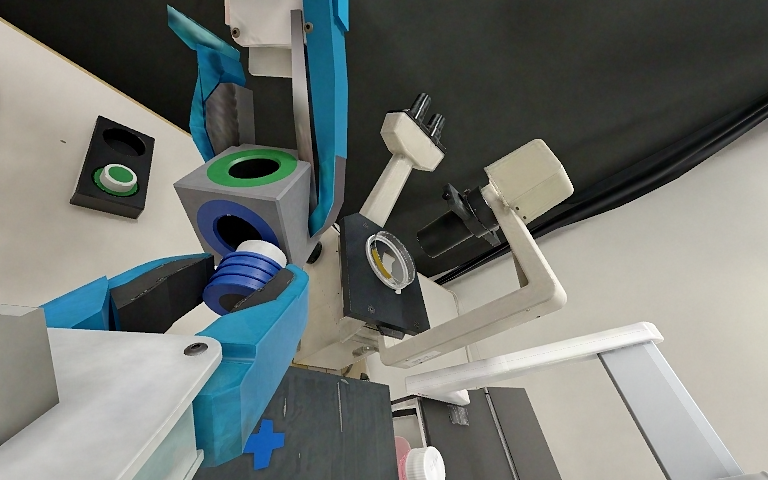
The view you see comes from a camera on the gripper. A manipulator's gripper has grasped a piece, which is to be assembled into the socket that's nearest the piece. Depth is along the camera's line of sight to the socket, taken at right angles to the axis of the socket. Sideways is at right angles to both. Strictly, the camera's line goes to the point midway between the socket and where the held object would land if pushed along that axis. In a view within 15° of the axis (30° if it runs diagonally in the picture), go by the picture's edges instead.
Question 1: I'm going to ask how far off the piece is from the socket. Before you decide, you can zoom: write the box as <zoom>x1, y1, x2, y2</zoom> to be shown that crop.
<zoom>130, 180, 330, 380</zoom>
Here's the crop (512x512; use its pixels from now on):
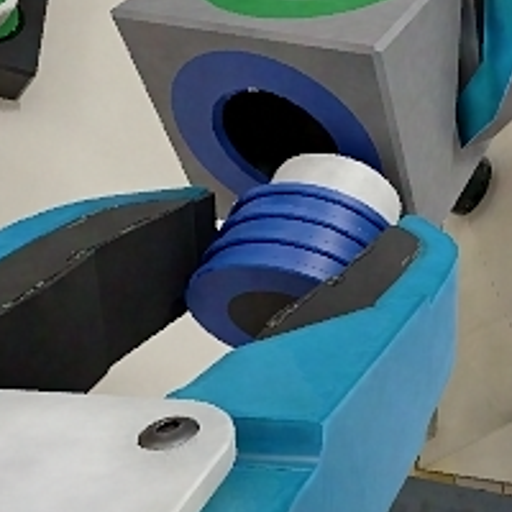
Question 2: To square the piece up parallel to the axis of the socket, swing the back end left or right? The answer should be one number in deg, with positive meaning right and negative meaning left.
-10.4
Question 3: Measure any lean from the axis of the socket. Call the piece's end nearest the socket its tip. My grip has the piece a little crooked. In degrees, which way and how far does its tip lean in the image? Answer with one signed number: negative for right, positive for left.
10.4°
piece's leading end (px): (339, 194)
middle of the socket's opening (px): (277, 146)
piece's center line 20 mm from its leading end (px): (312, 254)
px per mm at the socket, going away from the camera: 2.4
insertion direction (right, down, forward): [0.20, -0.62, 0.76]
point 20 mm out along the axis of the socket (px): (230, 196)
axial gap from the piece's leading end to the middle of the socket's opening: 4.1 mm
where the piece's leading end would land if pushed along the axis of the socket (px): (347, 184)
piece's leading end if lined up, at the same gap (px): (268, 155)
